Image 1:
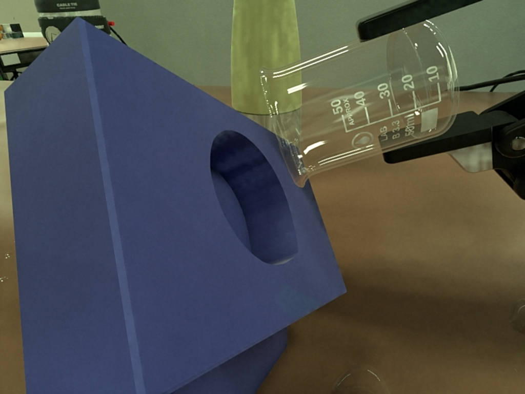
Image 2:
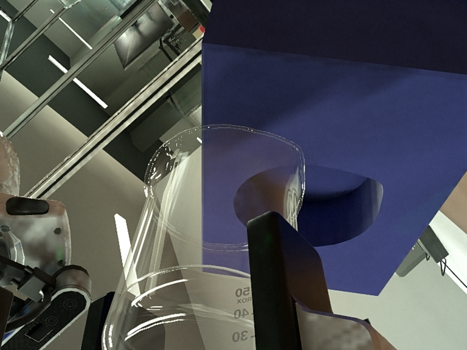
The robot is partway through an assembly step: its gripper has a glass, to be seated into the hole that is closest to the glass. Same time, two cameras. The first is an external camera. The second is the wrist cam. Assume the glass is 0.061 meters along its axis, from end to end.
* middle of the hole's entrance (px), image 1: (260, 200)
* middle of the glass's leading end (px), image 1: (280, 133)
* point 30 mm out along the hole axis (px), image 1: (340, 165)
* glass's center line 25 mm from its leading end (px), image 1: (341, 112)
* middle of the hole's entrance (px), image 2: (309, 209)
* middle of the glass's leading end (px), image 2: (229, 188)
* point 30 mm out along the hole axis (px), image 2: (307, 289)
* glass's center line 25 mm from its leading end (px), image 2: (222, 247)
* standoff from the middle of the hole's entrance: 8.6 mm
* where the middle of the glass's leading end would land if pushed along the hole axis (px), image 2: (232, 167)
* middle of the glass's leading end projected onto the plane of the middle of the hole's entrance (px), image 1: (263, 142)
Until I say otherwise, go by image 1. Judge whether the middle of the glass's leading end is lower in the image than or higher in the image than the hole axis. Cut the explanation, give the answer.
higher
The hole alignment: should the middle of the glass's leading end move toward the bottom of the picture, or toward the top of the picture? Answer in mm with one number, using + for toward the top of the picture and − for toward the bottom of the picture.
-19.1
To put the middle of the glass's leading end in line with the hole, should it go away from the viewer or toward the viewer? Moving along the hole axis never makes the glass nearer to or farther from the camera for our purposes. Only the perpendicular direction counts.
toward
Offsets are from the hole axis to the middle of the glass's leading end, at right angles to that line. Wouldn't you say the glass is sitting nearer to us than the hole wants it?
No
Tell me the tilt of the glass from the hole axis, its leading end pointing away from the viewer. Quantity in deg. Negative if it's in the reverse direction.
-13
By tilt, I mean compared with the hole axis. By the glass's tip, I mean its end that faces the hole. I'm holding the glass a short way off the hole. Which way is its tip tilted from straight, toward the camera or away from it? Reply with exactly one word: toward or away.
toward
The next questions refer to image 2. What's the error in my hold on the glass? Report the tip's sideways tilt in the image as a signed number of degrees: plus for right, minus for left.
-4°
